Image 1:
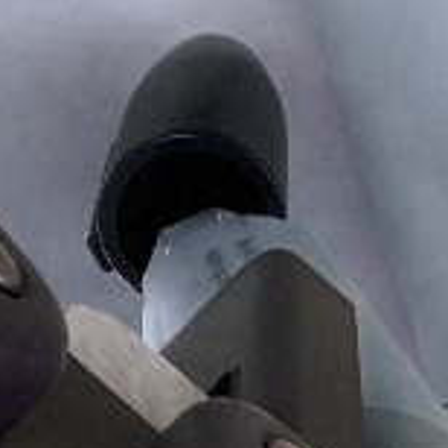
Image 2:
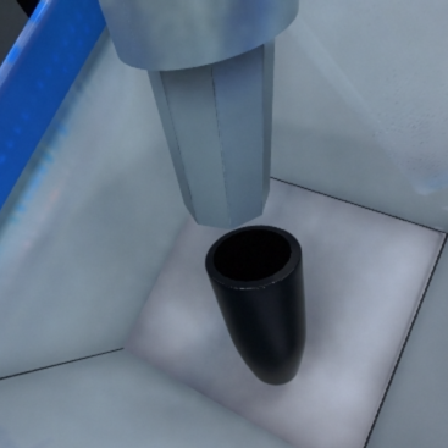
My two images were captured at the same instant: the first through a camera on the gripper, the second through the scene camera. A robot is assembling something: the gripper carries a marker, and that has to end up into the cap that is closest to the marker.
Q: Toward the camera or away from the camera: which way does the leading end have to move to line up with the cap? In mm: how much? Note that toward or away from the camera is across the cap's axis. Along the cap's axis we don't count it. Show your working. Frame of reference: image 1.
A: Image 1: leading end at (216, 281), cap at (191, 222)
Image 2: leading end at (226, 197), cap at (250, 253)
Let g be the gap along the axis, d the offset away from image 1's camera, and s the offset to the right in image 1
s ≈ 3.6 mm
In image 1 it looks 5.9 mm out along the axis: 0.38 g + 0.92 d - 0.02 s = 5.9
In image 2 it looks 11.5 mm out along the axis: 0.75 g + 0.53 d - 0.39 s = 11.5
Solving: g = 17.8 mm, d = -0.9 mm
Answer: Away, 0.9 mm
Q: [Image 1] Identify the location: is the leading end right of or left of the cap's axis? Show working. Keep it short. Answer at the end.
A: Leading end at (216, 281), cap at (191, 222)
Gap along the axis ≈ 17.8 mm
Pushed straight in, it lands at (223, 219)
Its miss has a component of 30.8 px right
Scale that way ≈ 8.58 px/mm
Offset = 30.8 / 8.58 = 3.6 mm
Answer: Right
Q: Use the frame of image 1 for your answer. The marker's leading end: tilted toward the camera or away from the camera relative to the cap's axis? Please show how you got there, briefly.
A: Leading end at (216, 281)
10 mm back along its center line: (222, 297)
If it were straight, that would be at (211, 319)
The difference has a component of 22.4 px toward the camera
At about 8.75 px/mm, that's 22.4 / 8.75 = 2.6 mm
Its back end leans asin(2.6 / 10) = 15° that way, so its leading end points away from the camera
Answer: Away
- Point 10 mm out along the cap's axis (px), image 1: (186, 256)
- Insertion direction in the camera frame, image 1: [-0.01, -0.31, 0.95]
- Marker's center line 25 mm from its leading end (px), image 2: (208, 60)
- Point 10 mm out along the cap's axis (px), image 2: (243, 218)
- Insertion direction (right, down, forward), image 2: [0.30, 0.76, 0.58]
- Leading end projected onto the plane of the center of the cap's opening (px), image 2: (241, 263)
